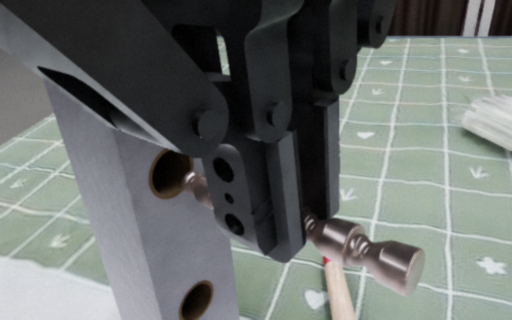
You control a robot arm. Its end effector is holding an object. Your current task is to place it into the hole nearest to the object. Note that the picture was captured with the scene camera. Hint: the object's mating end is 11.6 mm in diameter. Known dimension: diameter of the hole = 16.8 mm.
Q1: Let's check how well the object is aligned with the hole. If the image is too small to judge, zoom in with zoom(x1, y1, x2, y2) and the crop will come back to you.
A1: zoom(150, 110, 260, 220)
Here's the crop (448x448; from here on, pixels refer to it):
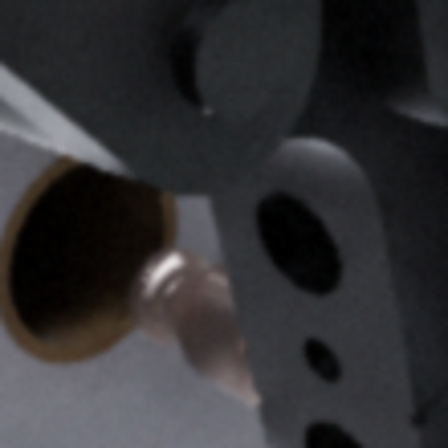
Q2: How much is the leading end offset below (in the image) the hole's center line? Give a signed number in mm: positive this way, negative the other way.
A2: +0.4
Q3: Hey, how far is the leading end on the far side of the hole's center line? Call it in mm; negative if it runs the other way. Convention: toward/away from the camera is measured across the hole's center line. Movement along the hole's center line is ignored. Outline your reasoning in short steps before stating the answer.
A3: Leading end at (162, 292), hole at (90, 253)
Gap along the axis ≈ 5.5 mm
Pushed straight in, it lands at (119, 272)
Its miss has a component of 34.8 px away from the camera
Scale that way ≈ 8.29 px/mm
Offset = 34.8 / 8.29 = 4.2 mm
Answer: +4.2
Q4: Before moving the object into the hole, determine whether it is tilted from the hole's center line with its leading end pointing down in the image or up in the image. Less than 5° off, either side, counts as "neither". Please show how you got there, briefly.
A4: Leading end at (162, 292)
10 mm back along its center line: (242, 324)
If it were straight, that would be at (244, 329)
The difference has a component of 3.7 px up in the image
At about 12.29 px/mm, that's 3.7 / 12.29 = 0.3 mm
Its tail end leans asin(0.3 / 10) = 2° that way, so its leading end points down in the image
Answer: neither
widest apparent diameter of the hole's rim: 199 px
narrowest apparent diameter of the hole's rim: 142 px
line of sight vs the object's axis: 44°
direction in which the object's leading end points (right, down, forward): [-0.75, -0.23, 0.62]
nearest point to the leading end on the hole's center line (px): (133, 273)
